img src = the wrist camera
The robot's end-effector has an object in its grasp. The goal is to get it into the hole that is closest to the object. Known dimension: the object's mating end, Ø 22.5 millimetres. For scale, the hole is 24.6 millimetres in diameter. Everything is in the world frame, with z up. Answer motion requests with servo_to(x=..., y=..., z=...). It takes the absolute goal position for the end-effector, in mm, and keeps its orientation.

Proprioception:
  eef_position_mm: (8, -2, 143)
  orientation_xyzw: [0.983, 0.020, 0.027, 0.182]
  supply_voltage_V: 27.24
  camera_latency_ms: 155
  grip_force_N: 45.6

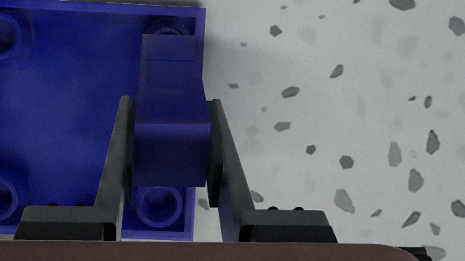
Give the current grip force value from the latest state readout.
45.6 N

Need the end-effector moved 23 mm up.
servo_to(x=8, y=-2, z=166)
